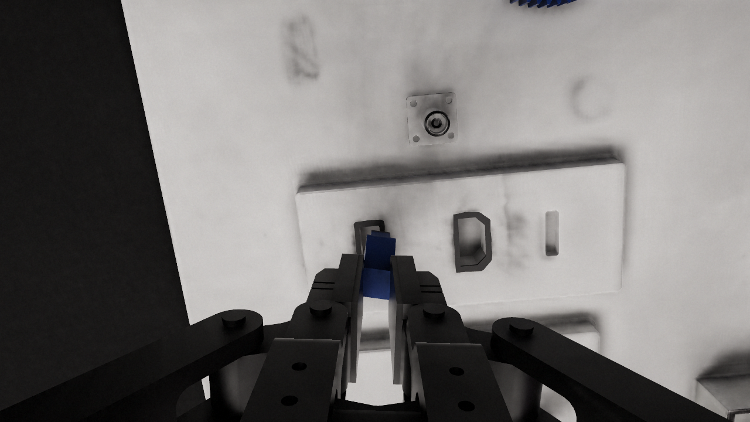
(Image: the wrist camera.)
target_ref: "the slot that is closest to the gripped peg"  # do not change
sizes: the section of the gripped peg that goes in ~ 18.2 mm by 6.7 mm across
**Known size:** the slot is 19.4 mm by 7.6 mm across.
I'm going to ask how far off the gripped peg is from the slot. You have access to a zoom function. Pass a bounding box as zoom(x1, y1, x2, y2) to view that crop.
zoom(340, 190, 450, 300)
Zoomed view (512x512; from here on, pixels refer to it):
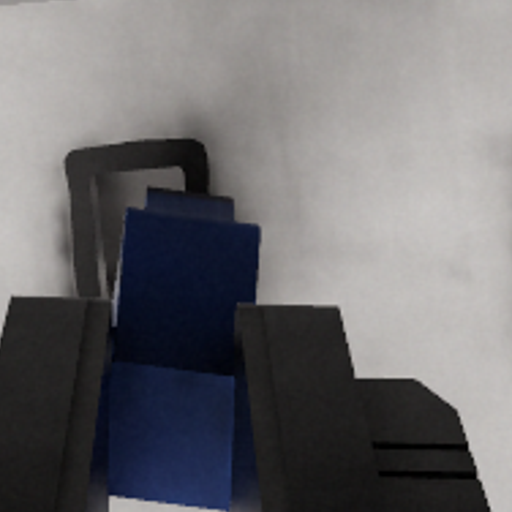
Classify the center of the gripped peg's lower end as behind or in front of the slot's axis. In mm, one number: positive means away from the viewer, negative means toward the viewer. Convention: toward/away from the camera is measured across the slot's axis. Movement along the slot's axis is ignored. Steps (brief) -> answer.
Leading end at (173, 304), slot at (147, 286)
Gap along the axis ≈ 3.8 mm
Pushed straight in, it lands at (173, 287)
Its miss has a component of 0.3 px away from the viewer
Scale that way ≈ 12.0 px/mm
Offset = 0.3 / 12.0 = 0.0 mm
Answer: 0.0
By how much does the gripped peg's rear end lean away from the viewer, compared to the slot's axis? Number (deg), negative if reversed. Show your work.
If it were straight, the gripped peg would be seen about 20° from end-on
It's seen about 20° from end-on
Its rear end leans 20 - 20 = 0°
Answer: 0
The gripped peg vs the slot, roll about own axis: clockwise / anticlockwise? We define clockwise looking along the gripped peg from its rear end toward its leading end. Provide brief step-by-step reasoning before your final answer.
Across its leading end, its midline runs from (130, 298) to (216, 309)
Matched to the slot, that would run from (130, 307) to (217, 300)
So it's rolled about 13° clockwise
Answer: clockwise
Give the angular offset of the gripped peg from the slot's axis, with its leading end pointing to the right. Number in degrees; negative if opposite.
0
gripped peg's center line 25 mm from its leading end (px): (171, 431)
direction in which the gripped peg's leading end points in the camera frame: [0.01, -0.26, 0.97]
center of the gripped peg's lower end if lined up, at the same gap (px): (146, 303)
